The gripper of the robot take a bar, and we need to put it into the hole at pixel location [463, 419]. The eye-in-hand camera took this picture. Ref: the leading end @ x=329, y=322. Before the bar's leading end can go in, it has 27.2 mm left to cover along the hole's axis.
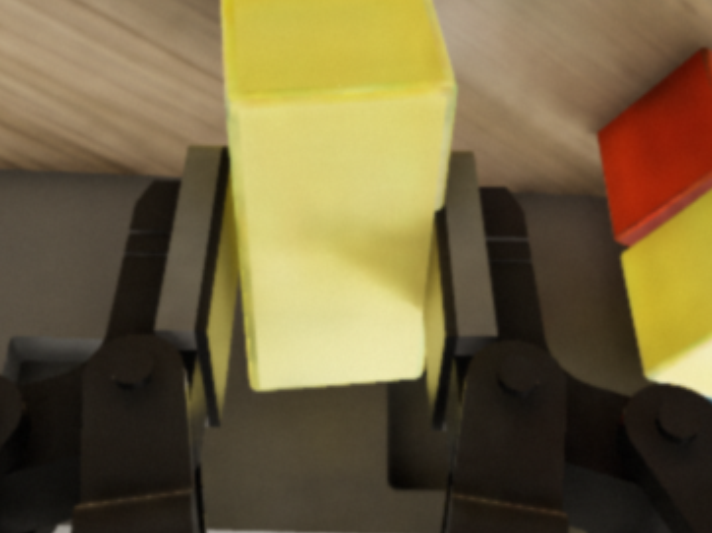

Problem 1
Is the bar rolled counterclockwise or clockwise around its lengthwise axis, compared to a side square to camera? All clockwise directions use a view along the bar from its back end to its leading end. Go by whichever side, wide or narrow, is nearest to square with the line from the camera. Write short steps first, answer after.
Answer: Across its leading end, its midline runs from x=247, y=328 to x=410, y=316
Square to the camera, that would run from x=247, y=321 to x=411, y=322
So it's rolled about 6° counterclockwise
=> Counterclockwise

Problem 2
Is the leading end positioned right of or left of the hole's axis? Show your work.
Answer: Leading end at x=329, y=322, hole at x=463, y=419
Gap along the axis ≈ 27.2 mm
Pushed straight in, it lands at x=324, y=393
Its miss has a component of 141.7 px left
Scale that way ≈ 5.06 px/mm
Offset = 141.7 / 5.06 = 28.0 mm
=> Left

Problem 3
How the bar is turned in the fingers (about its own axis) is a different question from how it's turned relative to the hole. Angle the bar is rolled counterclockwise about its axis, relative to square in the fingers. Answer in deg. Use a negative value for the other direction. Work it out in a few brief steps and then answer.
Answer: Across its leading end, its midline runs from x=247, y=328 to x=410, y=316
Square in the fingers, that would run from x=247, y=320 to x=411, y=323
So it's rolled about 7° counterclockwise
=> 7

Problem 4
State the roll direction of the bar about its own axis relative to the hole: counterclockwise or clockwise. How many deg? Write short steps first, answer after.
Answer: Across its leading end, its midline runs from x=247, y=328 to x=410, y=316
Matched to the hole, that would run from x=247, y=320 to x=411, y=323
So it's rolled about 7° counterclockwise
=> Counterclockwise, 7°

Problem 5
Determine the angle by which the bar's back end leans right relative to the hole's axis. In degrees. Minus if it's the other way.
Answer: -4

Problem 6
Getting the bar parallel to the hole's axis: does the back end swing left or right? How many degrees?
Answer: Right, 4°

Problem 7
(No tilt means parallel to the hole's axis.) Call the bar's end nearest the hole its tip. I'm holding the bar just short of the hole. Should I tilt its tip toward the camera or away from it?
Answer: Away from the camera.

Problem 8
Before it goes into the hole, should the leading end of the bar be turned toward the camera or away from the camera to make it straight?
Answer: away

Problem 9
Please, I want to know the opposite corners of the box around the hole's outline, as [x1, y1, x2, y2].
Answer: [386, 350, 546, 494]

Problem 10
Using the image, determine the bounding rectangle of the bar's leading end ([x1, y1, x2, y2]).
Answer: [243, 257, 424, 395]

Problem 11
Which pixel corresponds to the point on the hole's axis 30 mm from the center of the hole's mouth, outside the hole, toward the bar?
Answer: x=489, y=343

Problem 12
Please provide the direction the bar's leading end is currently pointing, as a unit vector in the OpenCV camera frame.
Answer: [-0.02, 0.68, 0.73]
